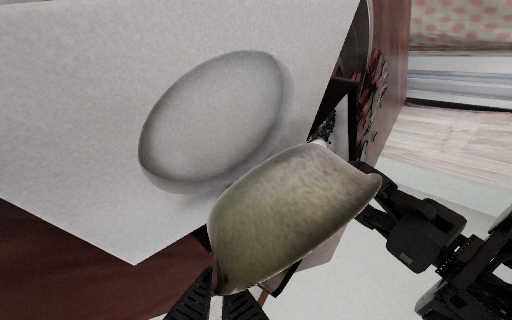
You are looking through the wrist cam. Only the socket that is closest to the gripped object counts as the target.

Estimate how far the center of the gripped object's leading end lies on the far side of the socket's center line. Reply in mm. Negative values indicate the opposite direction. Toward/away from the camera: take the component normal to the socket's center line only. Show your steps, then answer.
Leading end at (256, 172), socket at (230, 138)
Gap along the axis ≈ 9.5 mm
Pushed straight in, it lands at (248, 162)
Its miss has a component of 29.4 px farther from the camera
Scale that way ≈ 0.91 px/mm
Offset = 29.4 / 0.91 = 32.3 mm
=> 32.3
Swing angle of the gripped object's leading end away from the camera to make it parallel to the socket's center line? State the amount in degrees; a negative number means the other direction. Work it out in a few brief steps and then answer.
If it were straight, the gripped object would be seen about 65° from end-on
It's seen about 83° from end-on
Its rear end leans 83 - 65 = 18° farther from the camera, so its leading end points closer to the camera
=> 18
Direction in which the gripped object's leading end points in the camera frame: [-0.56, -0.81, 0.18]
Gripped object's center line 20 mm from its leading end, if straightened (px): (275, 195)
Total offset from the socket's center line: 32.3 mm
